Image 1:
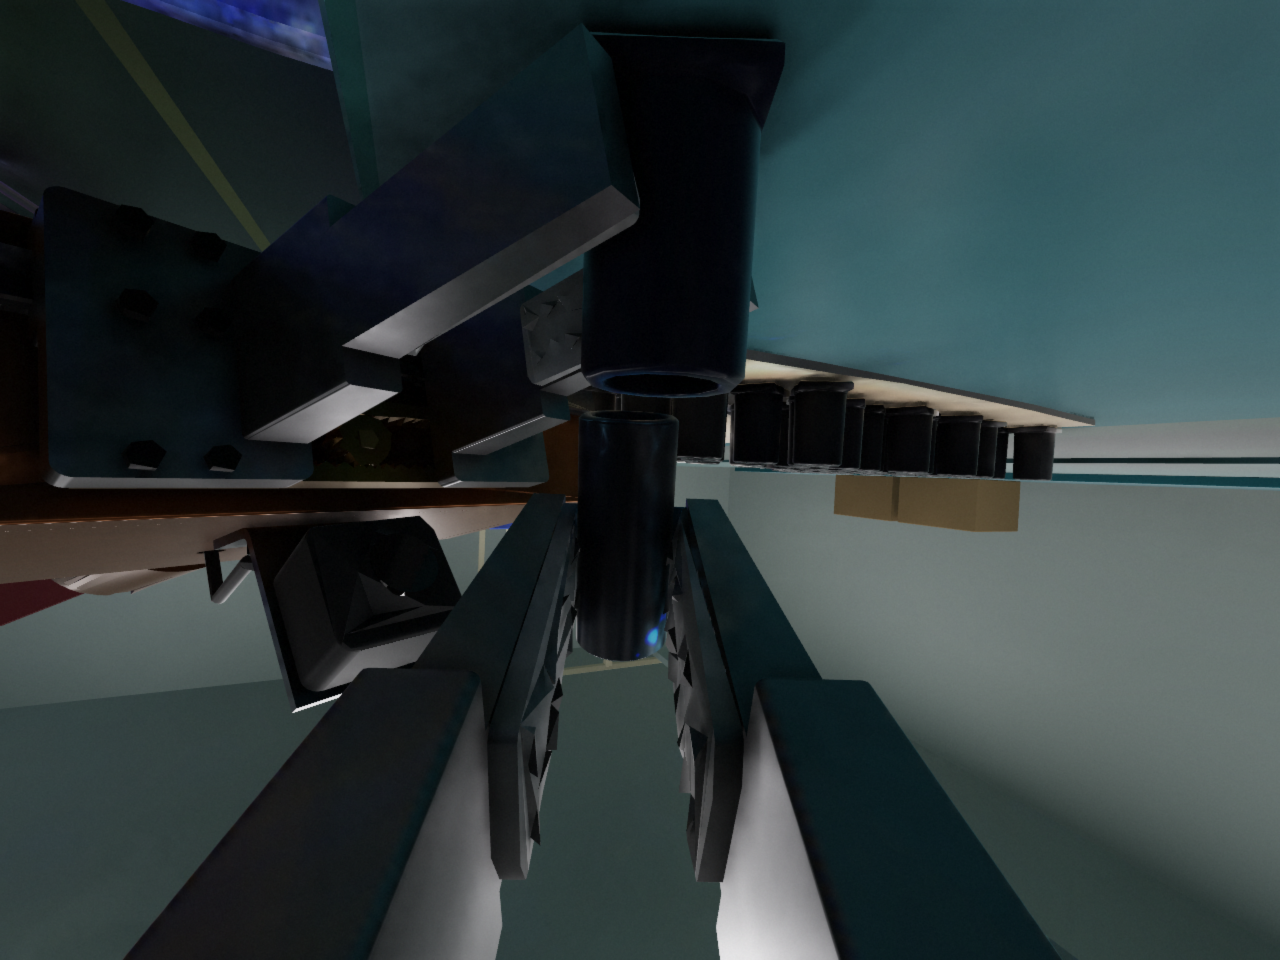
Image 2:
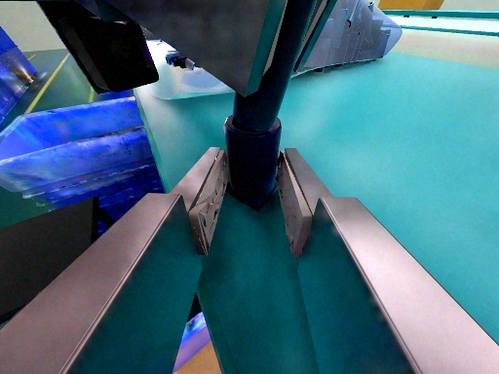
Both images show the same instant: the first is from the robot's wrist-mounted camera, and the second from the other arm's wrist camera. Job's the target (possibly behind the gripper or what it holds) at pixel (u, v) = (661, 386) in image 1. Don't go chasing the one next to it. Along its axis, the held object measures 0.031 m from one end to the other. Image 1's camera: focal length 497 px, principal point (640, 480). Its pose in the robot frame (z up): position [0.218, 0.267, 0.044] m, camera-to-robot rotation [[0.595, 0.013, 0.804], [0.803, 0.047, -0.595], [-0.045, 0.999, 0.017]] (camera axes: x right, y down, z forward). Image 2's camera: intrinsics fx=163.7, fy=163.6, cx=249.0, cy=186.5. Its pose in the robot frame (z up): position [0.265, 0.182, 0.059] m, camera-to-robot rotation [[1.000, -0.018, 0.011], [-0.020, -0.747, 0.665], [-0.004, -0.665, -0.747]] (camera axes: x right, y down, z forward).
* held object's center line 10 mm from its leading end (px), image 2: (262, 80)
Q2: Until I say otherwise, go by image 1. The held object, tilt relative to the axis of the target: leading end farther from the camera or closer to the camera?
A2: closer
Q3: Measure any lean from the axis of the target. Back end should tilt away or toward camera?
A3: toward
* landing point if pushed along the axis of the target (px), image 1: (630, 388)
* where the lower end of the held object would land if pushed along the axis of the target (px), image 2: (254, 128)
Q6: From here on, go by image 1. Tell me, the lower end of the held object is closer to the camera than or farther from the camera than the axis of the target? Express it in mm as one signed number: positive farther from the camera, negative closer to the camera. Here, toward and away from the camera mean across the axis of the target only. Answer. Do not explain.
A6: 3.0
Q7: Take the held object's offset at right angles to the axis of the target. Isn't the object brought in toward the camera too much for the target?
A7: No
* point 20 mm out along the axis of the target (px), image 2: (253, 38)
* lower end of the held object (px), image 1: (629, 415)
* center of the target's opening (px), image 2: (252, 120)
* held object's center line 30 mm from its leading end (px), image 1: (621, 630)
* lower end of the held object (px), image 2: (254, 117)
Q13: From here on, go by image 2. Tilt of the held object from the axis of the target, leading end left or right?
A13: left
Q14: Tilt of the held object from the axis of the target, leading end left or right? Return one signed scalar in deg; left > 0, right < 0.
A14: 10
